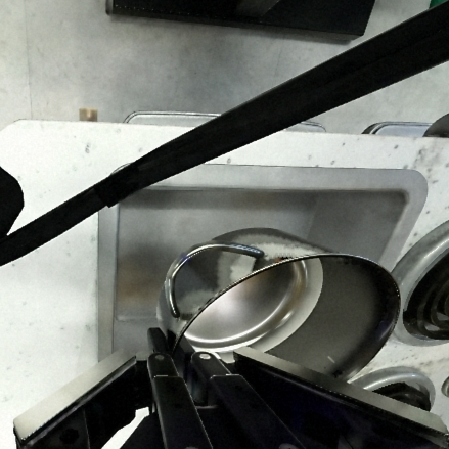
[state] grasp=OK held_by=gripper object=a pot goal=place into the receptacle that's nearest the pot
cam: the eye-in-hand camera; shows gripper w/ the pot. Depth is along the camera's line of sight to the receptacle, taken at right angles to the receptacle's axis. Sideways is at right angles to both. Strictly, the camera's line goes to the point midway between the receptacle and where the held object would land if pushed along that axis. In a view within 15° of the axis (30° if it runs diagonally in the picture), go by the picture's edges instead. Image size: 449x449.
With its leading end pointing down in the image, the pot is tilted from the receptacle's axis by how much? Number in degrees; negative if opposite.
-6

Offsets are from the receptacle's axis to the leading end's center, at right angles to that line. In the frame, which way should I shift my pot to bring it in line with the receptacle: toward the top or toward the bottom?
top

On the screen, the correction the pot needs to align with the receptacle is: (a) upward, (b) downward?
(a) upward

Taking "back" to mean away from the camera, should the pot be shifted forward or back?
back

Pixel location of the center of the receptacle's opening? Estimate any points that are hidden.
(247, 288)

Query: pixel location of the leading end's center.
(228, 295)

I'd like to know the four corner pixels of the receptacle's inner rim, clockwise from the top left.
(117, 184), (414, 190), (334, 357), (111, 368)

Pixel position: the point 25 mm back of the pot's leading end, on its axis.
(245, 315)

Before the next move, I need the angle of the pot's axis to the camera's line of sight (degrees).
44

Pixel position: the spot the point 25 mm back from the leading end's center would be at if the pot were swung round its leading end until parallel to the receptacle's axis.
(247, 312)

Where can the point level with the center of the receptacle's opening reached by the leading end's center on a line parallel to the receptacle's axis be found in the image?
(221, 289)

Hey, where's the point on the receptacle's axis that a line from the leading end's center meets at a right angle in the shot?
(256, 295)
